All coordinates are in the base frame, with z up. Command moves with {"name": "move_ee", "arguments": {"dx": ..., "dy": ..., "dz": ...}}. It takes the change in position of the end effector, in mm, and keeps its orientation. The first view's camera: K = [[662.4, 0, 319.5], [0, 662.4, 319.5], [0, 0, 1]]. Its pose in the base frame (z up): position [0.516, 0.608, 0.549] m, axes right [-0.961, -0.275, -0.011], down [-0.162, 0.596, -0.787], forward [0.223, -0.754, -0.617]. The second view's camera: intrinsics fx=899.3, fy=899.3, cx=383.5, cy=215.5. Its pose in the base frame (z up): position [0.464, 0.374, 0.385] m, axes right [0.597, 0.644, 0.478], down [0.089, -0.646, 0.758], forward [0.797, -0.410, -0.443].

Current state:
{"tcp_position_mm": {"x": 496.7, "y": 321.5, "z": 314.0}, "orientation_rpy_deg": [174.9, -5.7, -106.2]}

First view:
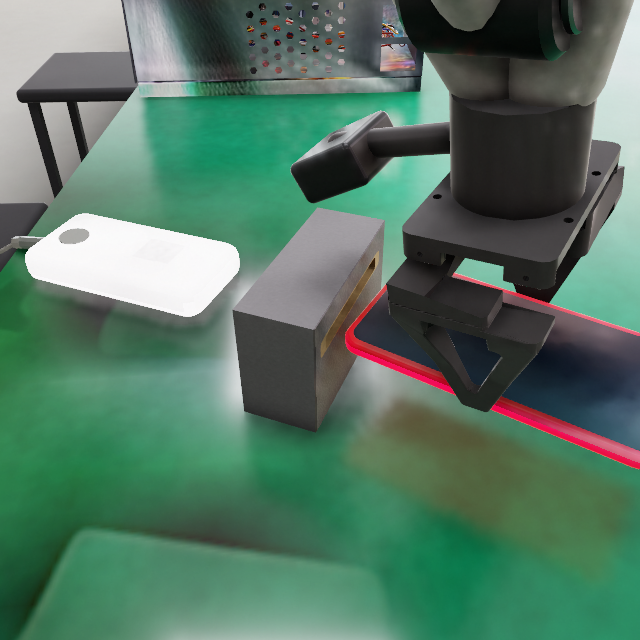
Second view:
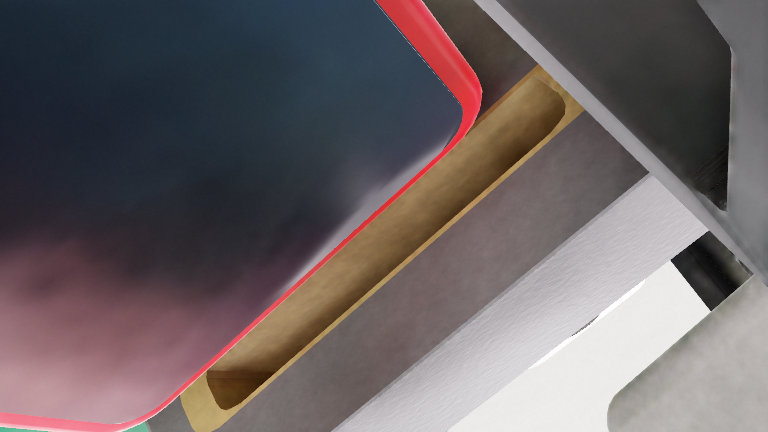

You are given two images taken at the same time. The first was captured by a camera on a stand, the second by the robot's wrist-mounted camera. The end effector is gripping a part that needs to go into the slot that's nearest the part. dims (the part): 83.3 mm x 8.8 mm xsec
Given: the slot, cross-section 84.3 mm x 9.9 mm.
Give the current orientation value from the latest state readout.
[174.9, -5.7, -106.2]
